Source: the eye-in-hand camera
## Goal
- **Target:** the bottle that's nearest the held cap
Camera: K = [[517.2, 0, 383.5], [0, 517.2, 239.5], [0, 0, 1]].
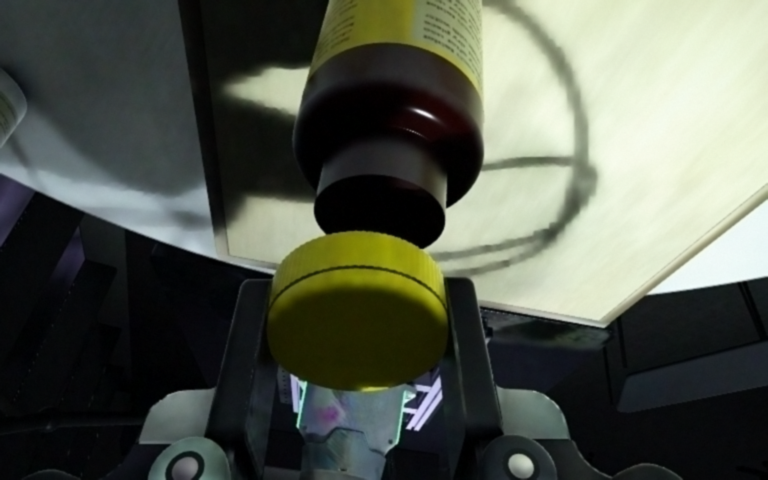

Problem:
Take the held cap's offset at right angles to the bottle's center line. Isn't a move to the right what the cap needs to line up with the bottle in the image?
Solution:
Yes
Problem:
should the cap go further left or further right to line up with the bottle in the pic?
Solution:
further right
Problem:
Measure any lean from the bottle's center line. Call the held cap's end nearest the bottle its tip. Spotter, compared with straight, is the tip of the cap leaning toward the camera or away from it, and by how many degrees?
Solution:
Away from the camera, 12°
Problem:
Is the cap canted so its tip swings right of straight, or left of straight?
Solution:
Left
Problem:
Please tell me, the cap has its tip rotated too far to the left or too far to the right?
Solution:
Too far to the left.
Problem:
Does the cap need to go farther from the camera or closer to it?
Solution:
Closer to the camera, by 6 mm.
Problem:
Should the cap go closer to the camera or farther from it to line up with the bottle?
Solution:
Closer
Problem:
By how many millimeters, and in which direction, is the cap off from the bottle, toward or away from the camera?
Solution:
6 mm away from the camera
